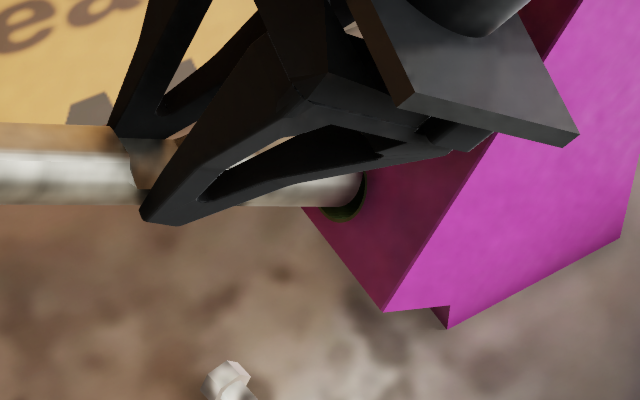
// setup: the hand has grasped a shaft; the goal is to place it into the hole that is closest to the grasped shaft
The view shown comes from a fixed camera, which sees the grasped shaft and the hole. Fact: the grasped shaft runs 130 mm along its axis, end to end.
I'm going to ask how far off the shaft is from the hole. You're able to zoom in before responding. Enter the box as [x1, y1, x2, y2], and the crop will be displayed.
[270, 100, 430, 260]
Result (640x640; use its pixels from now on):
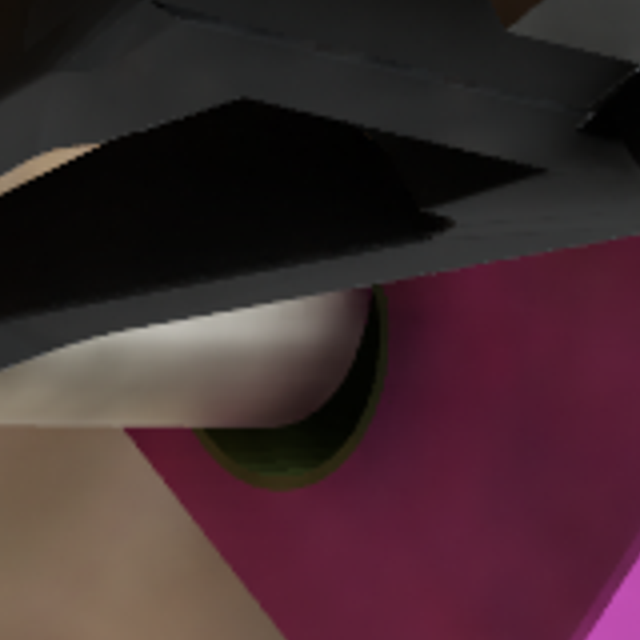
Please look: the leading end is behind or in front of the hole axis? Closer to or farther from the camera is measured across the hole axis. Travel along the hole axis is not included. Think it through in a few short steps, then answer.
Leading end at (288, 282), hole at (275, 329)
Gap along the axis ≈ 1.5 mm
Pushed straight in, it lands at (303, 282)
Its miss has a component of 29.5 px toward the viewer
Scale that way ≈ 9.99 px/mm
Offset = 29.5 / 9.99 = 3.0 mm
=> In front
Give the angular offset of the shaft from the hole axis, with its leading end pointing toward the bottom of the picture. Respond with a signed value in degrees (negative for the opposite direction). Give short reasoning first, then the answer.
Leading end at (288, 282)
10 mm back along its center line: (179, 280)
If it were straight, that would be at (183, 287)
The difference has a component of 7.1 px toward the top of the picture
At about 14.6 px/mm, that's 7.1 / 14.6 = 0.5 mm
Its rear end leans asin(0.5 / 10) = 3° that way, so its leading end points toward the bottom of the picture
=> 3
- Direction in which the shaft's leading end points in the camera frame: [0.75, 0.01, 0.66]
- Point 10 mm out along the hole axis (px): (171, 334)
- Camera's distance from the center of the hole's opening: 59.0 cm
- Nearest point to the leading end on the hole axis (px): (260, 330)
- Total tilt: 3 degrees
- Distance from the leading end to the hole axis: 4.4 mm
